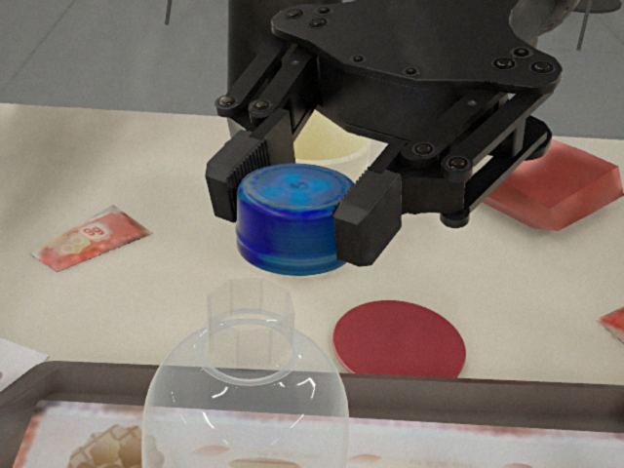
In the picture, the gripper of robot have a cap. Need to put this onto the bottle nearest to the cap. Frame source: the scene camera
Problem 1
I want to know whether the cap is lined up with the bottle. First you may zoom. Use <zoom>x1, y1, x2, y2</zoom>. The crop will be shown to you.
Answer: <zoom>130, 158, 440, 468</zoom>
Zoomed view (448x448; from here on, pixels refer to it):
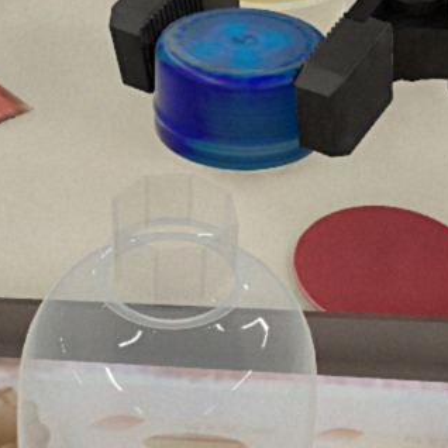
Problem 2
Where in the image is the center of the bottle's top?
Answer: [174, 211]
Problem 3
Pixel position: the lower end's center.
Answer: [240, 125]
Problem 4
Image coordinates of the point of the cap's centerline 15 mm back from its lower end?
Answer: [243, 51]
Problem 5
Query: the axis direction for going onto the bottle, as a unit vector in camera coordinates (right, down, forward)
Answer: [-0.07, 0.83, 0.56]
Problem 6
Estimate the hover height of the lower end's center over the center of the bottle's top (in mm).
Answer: 25.3 mm
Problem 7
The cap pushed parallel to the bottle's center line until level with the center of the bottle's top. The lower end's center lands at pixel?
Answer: [233, 231]
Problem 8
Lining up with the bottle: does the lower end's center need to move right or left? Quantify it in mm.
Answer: left, 11.8 mm
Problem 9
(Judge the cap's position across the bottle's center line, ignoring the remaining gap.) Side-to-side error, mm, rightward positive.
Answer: 11.8 mm
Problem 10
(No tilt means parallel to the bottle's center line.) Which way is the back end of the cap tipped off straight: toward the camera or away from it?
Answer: The back end is tipped away from the camera.
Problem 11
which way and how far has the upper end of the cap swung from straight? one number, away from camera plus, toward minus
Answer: +5°
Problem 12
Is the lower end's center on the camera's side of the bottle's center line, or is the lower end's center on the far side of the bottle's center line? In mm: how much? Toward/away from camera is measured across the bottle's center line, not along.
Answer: camera's side, 5.3 mm
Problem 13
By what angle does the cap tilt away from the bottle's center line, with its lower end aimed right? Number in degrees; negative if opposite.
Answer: +1
